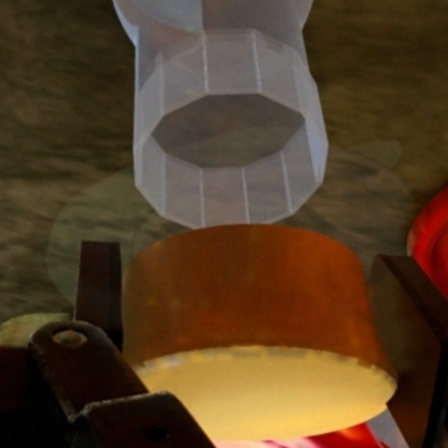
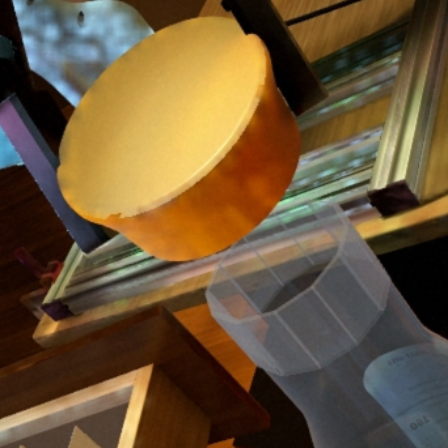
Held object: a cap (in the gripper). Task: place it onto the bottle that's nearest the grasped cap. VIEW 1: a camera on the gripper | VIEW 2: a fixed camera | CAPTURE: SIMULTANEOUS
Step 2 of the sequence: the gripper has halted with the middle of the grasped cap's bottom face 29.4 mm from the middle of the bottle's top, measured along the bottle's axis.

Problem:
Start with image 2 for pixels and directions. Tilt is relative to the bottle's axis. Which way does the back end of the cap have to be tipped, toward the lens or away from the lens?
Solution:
Away from the lens
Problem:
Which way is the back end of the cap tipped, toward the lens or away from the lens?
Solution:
Toward the lens
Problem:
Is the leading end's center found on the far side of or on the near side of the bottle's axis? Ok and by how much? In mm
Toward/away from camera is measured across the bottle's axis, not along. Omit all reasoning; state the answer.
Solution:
3.5 mm to the near side
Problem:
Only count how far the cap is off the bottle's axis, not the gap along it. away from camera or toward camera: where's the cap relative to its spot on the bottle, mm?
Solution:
toward camera, 3.5 mm
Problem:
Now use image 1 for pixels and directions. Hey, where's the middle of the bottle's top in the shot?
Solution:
[230, 164]
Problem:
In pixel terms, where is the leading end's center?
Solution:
[242, 281]
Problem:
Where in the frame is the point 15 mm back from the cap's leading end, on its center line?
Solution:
[245, 356]
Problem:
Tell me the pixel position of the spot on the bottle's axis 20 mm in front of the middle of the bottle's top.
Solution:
[236, 233]
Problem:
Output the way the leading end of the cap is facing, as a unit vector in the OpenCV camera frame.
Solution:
[0.01, -0.88, 0.47]
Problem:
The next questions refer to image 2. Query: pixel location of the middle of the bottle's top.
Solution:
[274, 258]
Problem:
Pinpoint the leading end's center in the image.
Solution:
[210, 176]
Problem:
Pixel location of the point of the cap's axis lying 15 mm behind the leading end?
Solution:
[174, 135]
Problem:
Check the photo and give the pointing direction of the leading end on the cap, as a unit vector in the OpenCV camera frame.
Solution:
[0.56, 0.49, 0.67]
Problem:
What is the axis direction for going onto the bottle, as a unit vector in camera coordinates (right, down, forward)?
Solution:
[0.60, 0.65, 0.46]
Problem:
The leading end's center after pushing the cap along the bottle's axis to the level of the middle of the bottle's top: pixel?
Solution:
[280, 263]
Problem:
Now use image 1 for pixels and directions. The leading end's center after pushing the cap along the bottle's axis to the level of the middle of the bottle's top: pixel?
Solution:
[233, 176]
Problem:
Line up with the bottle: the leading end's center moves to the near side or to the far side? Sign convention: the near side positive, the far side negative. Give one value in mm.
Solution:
3.5
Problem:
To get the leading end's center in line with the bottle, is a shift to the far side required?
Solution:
No
